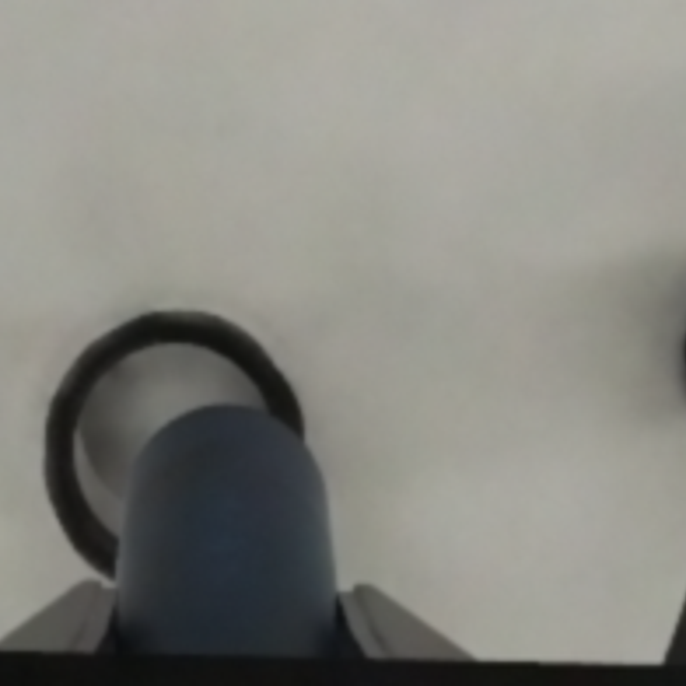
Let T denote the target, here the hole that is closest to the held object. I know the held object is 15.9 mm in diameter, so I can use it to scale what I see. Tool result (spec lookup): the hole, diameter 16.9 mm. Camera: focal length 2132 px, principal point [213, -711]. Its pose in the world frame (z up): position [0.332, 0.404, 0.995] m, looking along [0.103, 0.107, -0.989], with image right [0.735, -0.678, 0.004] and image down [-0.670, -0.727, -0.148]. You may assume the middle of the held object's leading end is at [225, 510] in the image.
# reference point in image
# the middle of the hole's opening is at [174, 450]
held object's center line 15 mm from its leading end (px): [226, 603]
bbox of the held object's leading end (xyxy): [123, 401, 328, 620]
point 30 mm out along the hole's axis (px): [168, 618]
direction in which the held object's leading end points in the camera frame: [0.00, 0.13, 0.99]
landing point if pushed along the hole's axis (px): [224, 441]

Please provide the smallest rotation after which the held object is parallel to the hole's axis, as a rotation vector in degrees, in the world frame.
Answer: [-1, 1, 0]

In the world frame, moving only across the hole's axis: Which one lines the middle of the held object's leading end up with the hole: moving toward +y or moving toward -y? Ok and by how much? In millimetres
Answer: 2 mm +y

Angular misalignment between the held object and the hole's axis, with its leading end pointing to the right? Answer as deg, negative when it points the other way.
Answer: 0

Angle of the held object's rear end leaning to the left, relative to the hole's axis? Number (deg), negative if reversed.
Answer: 0

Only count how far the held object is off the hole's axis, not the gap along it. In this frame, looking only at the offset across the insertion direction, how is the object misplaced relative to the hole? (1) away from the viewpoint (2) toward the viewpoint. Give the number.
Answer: 2

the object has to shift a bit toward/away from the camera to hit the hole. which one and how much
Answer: away, 1 mm

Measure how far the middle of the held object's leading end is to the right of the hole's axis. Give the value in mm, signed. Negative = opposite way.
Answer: 4

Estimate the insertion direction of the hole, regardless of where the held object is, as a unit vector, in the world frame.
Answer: [0.00, 0.00, -1.00]

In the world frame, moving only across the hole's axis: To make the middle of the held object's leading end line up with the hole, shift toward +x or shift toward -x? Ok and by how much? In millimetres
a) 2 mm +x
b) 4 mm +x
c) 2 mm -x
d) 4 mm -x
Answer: d
